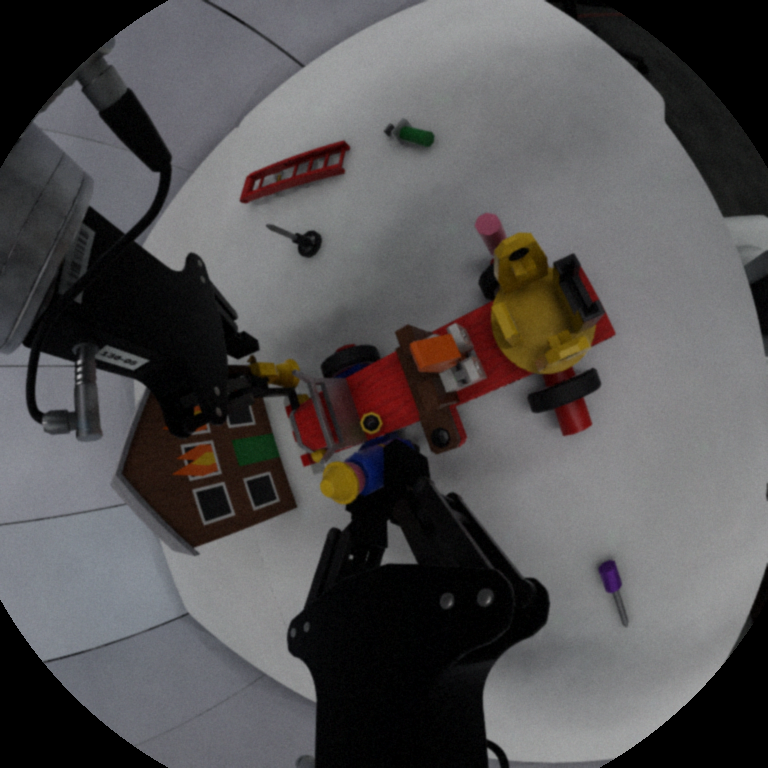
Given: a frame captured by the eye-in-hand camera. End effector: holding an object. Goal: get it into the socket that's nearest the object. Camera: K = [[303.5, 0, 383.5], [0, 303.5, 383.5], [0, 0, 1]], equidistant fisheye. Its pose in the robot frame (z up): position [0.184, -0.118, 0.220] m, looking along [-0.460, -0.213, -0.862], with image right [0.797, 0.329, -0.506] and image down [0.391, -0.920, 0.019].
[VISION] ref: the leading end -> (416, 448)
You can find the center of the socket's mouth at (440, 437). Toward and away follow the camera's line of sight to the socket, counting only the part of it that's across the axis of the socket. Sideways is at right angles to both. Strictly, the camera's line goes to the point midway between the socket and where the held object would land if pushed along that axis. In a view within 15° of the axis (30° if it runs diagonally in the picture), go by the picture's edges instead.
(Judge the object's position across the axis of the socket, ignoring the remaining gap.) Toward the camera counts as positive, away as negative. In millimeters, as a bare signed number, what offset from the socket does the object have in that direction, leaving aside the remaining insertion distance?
-1.8
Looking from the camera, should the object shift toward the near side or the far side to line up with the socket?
Near side
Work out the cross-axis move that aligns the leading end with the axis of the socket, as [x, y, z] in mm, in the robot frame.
[1.7, 1.0, 0.0]
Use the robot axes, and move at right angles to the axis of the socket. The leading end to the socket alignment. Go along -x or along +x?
+x
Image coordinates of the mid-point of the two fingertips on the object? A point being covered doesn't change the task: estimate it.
(386, 463)
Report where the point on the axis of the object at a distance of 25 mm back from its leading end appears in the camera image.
(392, 460)
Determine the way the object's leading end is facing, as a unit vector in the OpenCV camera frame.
[0.52, -0.01, 0.86]
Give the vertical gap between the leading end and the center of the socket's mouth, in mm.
31.0
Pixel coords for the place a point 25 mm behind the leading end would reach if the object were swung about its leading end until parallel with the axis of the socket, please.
(392, 460)
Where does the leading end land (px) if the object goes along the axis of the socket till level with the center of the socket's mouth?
(437, 437)
